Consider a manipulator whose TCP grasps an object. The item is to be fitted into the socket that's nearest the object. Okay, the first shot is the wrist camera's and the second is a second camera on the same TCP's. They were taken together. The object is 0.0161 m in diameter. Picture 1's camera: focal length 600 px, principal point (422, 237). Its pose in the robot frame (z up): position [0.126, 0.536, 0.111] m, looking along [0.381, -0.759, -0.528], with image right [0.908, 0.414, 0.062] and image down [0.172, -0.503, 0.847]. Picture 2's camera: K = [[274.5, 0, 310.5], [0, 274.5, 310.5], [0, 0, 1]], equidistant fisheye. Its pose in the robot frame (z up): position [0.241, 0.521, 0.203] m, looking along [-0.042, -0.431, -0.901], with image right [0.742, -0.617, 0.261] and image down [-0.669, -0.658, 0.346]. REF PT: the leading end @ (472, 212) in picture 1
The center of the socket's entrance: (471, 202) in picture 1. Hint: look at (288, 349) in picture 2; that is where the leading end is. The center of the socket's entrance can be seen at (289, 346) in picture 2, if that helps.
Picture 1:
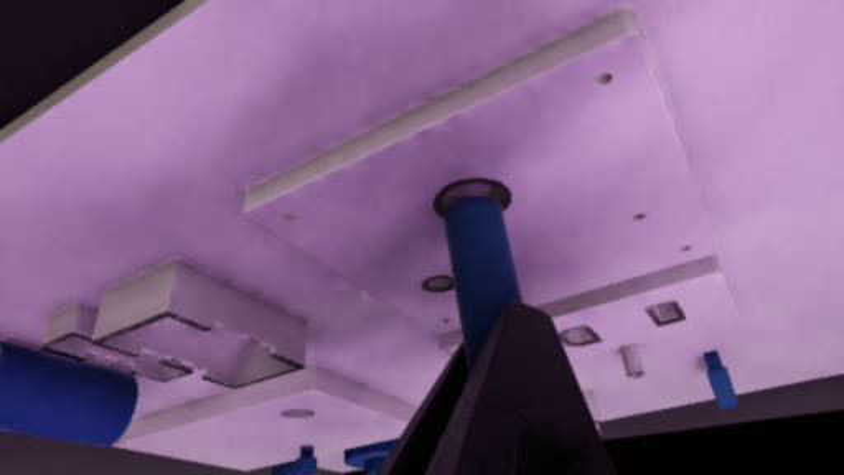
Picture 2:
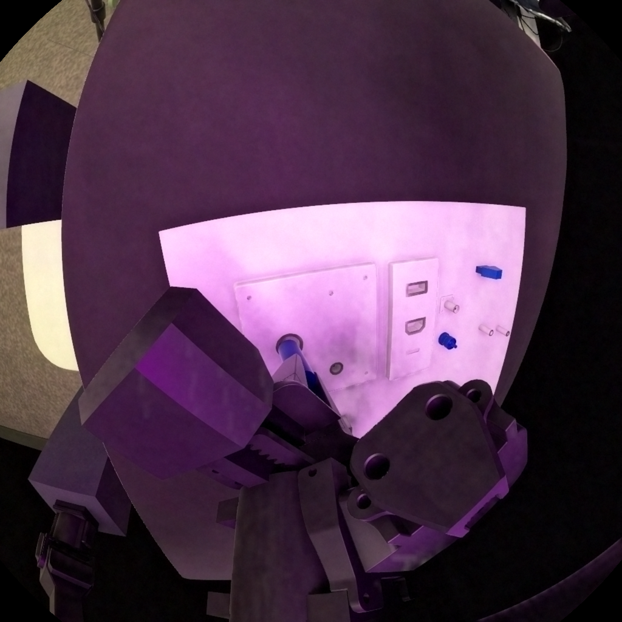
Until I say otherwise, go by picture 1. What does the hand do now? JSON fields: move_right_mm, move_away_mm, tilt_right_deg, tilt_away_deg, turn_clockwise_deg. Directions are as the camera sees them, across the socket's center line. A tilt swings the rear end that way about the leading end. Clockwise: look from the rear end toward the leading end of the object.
{"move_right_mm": 0.3, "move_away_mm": 1.8, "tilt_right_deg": -3, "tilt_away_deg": 1, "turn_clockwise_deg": 0}
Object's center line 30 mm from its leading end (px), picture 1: (491, 312)
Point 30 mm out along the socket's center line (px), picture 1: (484, 299)
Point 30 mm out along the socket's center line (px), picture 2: (298, 366)
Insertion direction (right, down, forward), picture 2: [-0.26, -0.35, 0.90]
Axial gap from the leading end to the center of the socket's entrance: 4.8 mm
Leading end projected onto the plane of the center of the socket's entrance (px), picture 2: (287, 346)
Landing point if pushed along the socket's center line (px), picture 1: (470, 198)
